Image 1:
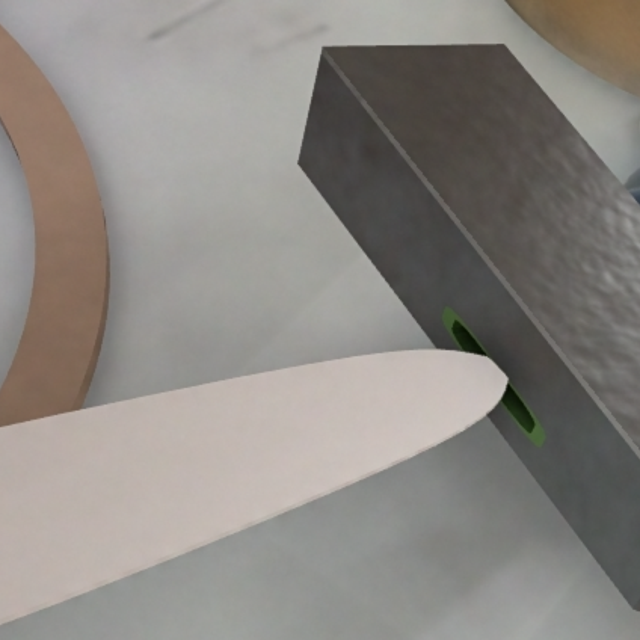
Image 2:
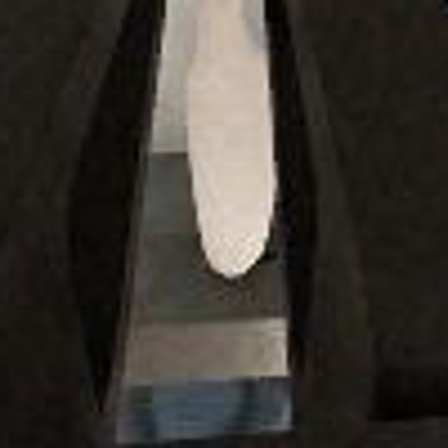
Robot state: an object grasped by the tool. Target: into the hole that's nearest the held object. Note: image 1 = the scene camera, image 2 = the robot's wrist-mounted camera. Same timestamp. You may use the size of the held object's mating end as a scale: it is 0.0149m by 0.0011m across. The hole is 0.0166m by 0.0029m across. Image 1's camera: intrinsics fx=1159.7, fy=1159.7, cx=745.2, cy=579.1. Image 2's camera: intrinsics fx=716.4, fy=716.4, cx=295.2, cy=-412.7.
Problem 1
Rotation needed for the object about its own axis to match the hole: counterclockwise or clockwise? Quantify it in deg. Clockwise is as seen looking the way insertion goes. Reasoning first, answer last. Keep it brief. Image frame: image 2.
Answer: Across its leading end, its midline runs from [221, 275] to [249, 269]
Matched to the hole, that would run from [221, 273] to [249, 271]
So it's rolled about 6° counterclockwise
So: Clockwise, 6°

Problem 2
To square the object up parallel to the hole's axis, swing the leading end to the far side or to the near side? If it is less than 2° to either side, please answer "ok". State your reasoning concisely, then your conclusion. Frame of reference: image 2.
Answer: If it were straight, the object would be seen about 23° from end-on
It's seen about 22° from end-on
Its back end leans 23 - 22 = 1° to the near side, so its leading end points to the far side
So: ok

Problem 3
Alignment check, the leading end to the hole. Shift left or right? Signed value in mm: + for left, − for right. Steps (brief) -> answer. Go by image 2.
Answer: Leading end at [235, 272], hole at [242, 257]
Gap along the axis ≈ 1.9 mm
Pushed straight in, it lands at [235, 276]
Its miss has a component of 5.3 px left
Scale that way ≈ 4.31 px/mm
Offset = 5.3 / 4.31 = 1.2 mm
So: -1.2

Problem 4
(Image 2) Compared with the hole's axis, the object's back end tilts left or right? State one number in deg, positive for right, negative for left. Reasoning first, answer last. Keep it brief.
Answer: Leading end at [235, 272]
50 mm back along its center line: [235, 140]
If it were straight, that would be at [248, 139]
The difference has a component of 13.2 px left
At about 4.98 px/mm, that's 13.2 / 4.98 = 2.7 mm
Its back end leans asin(2.7 / 50) = 3° that way, so its leading end points right
So: -3

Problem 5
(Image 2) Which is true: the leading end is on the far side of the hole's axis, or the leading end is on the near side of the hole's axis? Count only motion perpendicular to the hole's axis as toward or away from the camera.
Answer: Near side

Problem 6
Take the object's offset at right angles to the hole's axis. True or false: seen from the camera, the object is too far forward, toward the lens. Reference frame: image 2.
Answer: True
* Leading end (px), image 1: [496, 369]
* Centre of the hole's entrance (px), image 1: [492, 376]
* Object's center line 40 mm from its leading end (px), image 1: [140, 478]
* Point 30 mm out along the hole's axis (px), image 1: [241, 438]
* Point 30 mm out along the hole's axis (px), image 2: [250, 182]
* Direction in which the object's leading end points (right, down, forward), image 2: [-0.03, 0.91, 0.40]
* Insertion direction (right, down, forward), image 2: [-0.09, 0.91, 0.40]
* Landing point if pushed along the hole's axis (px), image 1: [510, 366]

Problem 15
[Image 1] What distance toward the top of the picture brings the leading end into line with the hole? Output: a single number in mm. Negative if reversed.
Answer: -0.6
